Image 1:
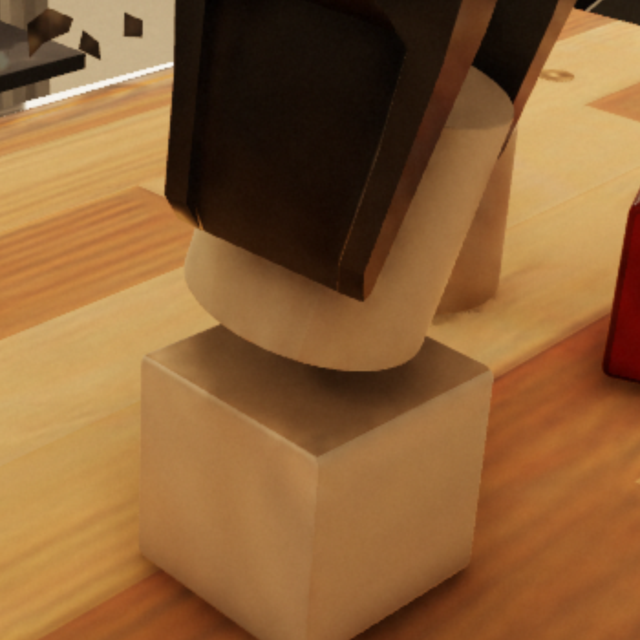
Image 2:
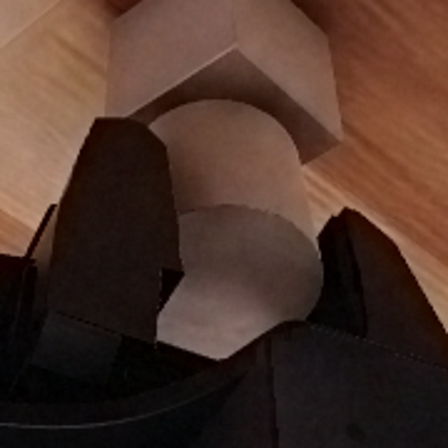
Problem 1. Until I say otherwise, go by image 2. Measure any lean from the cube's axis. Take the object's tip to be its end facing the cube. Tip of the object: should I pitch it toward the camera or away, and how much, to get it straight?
Toward, 14.3°

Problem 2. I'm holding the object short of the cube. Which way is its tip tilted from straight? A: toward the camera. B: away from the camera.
B

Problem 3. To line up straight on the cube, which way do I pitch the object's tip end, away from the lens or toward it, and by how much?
Toward the lens, 14.3°

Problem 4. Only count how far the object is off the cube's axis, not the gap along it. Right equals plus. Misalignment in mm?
-2.1 mm

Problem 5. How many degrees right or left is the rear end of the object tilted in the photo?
2.3° right.

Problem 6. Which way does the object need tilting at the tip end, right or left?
Right

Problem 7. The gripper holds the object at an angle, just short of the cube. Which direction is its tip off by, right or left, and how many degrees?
Left, 2.3 degrees

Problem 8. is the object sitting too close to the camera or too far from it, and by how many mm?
too far from the camera, 1.7 mm

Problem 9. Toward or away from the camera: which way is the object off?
Away from the camera

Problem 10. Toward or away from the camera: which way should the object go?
Toward the camera
